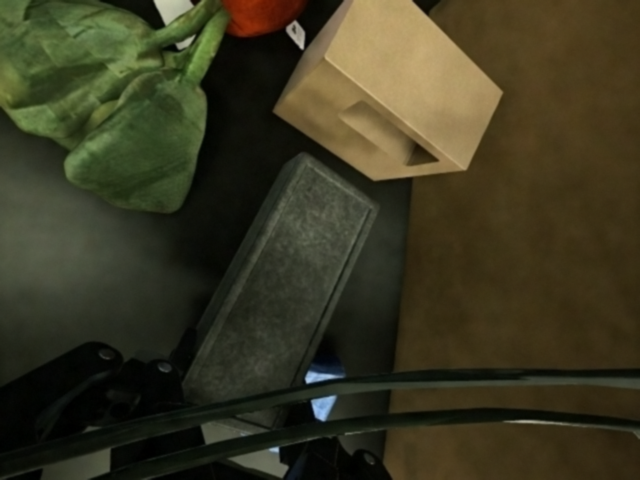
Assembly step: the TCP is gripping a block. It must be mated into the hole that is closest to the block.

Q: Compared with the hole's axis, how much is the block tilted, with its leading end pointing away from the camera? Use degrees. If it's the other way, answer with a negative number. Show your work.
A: If it were straight, the block would be seen about 76° from end-on
It's seen about 67° from end-on
Its tail end leans 76 - 67 = 9° closer to the camera, so its leading end points farther from the camera
Answer: 9

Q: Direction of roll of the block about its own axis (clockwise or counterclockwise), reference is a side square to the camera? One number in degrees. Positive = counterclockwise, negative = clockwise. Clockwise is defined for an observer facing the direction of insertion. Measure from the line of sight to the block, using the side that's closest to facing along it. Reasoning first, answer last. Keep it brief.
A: Across its leading end, its midline runs from (294, 156) to (367, 206)
Square to the camera, that would run from (290, 162) to (374, 203)
So it's rolled about 20° clockwise
Answer: -20

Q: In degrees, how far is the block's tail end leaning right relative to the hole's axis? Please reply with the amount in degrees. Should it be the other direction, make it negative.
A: 1

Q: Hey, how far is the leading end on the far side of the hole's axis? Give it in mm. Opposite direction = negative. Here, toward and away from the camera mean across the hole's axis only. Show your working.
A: Leading end at (332, 182), hole at (387, 137)
Gap along the axis ≈ 35.1 mm
Pushed straight in, it lands at (360, 128)
Its miss has a component of 3.4 px farther from the camera
Scale that way ≈ 0.79 px/mm
Offset = 3.4 / 0.79 = 4.3 mm
Answer: 4.3

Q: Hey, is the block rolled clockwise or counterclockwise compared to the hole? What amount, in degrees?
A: 0 degrees
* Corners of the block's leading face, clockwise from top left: (284, 162), (304, 149), (382, 203), (354, 209)
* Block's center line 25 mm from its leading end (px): (313, 222)
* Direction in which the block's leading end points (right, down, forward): [0.42, -0.88, 0.23]
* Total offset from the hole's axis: 16.1 mm
